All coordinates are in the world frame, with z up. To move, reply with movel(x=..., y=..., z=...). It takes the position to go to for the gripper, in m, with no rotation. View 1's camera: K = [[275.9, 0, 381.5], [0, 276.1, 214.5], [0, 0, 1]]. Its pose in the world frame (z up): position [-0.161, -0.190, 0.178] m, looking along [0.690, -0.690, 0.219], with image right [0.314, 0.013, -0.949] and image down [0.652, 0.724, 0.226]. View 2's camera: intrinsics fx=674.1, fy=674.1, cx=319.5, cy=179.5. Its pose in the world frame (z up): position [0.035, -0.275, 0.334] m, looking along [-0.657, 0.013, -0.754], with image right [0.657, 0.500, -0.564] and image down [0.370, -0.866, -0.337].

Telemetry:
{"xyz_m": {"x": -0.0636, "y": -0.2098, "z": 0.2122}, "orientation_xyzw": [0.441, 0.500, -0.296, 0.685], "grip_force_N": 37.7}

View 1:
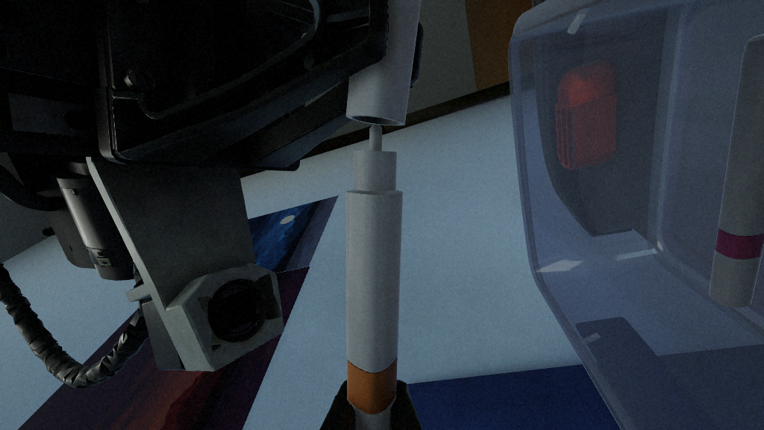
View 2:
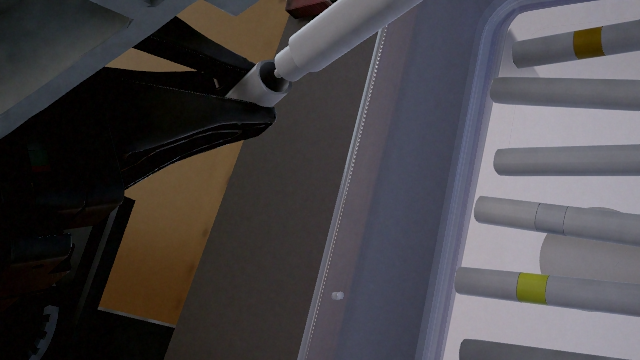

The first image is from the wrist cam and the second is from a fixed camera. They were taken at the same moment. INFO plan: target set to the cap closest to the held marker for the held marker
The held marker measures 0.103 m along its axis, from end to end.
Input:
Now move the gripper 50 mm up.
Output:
movel(x=-0.0636, y=-0.2098, z=0.2622)
